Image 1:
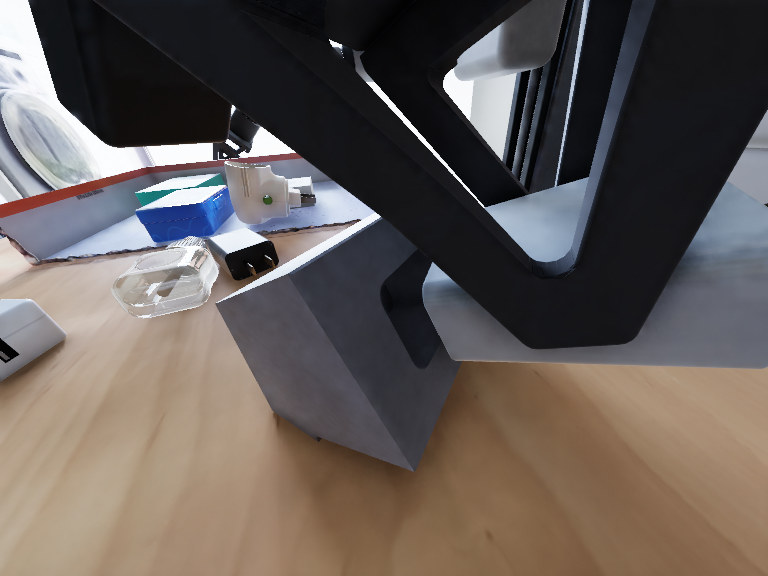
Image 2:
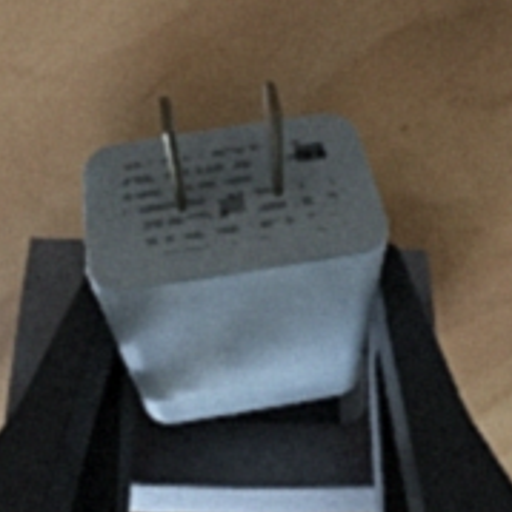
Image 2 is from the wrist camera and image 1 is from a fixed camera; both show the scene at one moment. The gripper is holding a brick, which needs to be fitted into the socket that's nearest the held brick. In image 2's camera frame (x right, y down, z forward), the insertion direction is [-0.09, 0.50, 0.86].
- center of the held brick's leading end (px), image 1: (452, 282)
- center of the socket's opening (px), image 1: (431, 292)
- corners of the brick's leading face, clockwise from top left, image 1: (451, 212), (474, 275), (453, 368), (415, 294)
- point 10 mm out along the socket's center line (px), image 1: (464, 286)
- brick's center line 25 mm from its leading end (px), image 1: (559, 266)
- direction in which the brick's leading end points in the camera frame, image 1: [-0.82, 0.13, 0.56]
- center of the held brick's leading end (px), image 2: (245, 350)
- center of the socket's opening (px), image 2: (262, 359)
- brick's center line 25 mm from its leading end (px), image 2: (238, 282)
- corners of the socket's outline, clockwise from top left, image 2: (161, 296), (361, 301), (368, 422), (154, 419)
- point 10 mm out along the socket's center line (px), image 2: (265, 340)
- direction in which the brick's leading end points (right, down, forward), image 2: [0.00, 0.58, 0.81]
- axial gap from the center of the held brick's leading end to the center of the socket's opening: 5 mm
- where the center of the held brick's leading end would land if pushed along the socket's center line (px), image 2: (244, 360)
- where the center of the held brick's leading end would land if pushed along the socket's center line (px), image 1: (435, 285)
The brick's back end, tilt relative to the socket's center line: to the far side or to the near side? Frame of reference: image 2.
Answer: far side
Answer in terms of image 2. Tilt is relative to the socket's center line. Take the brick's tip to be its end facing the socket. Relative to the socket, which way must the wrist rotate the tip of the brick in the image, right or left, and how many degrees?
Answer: Left, 6 degrees
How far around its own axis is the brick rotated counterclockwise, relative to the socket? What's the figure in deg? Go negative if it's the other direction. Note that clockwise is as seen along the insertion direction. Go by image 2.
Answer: 10
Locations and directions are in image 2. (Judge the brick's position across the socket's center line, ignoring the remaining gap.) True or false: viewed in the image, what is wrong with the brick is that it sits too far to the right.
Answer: False
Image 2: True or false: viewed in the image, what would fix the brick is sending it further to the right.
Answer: True
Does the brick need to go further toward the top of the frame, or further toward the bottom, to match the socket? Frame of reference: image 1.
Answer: Further toward the bottom
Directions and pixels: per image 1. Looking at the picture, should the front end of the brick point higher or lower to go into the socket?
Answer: lower
